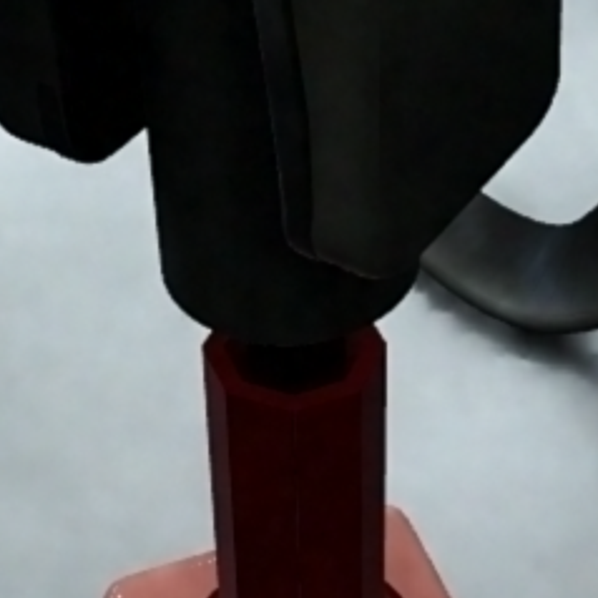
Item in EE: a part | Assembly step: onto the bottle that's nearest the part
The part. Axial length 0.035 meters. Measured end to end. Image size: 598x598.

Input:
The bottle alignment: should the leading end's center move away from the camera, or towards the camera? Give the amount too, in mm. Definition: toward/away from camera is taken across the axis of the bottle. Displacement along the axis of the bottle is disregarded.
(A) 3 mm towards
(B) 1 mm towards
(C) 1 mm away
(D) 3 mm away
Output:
D
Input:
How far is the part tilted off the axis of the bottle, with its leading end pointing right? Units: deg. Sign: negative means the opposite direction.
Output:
1
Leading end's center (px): (291, 261)
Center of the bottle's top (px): (294, 345)
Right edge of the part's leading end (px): (420, 255)
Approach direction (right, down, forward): [-0.02, 0.77, 0.64]
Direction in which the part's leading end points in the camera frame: [0.00, 0.78, 0.63]
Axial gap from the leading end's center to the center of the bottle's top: 10 mm
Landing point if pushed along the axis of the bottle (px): (294, 373)
